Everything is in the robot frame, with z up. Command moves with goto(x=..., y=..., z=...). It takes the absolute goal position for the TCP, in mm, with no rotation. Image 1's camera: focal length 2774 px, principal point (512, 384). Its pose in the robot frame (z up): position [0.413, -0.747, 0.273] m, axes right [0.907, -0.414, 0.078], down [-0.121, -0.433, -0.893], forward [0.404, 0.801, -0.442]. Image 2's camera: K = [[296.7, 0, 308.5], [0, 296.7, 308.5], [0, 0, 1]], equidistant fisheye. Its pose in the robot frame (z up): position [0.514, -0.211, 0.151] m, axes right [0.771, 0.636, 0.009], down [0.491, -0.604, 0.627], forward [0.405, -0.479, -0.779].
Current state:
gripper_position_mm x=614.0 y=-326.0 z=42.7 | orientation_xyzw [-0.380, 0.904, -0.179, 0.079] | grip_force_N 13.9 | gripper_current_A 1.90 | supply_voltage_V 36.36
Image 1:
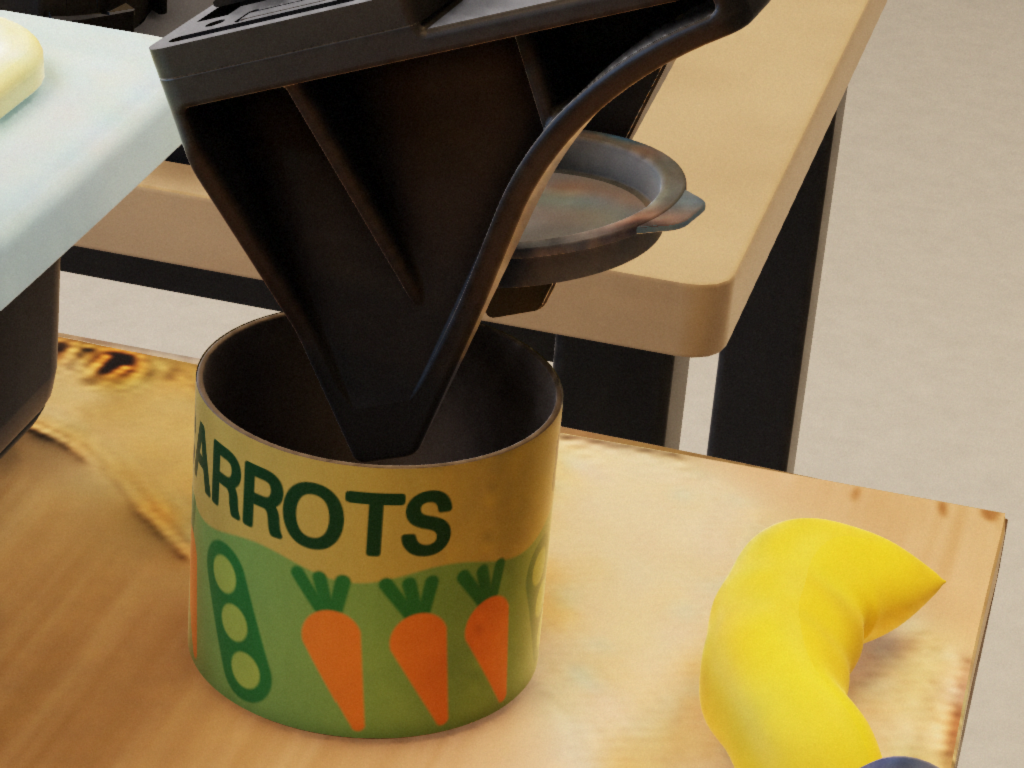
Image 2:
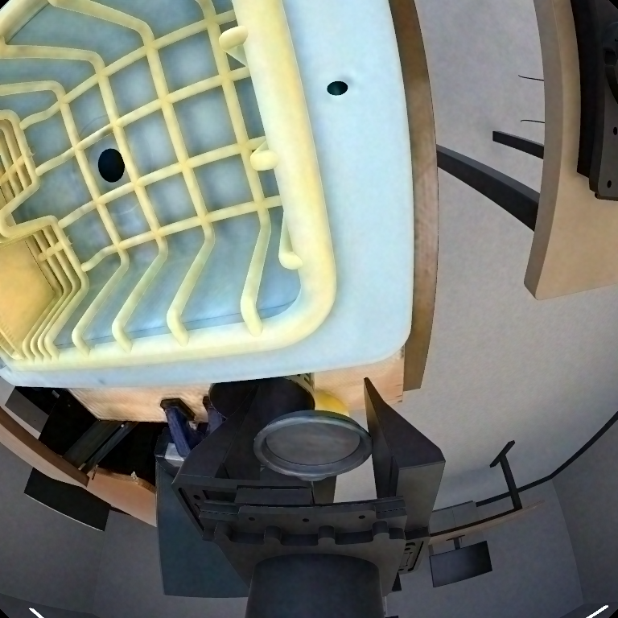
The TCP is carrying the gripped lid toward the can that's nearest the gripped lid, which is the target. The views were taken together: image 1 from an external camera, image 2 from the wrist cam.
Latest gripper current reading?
1.90 A
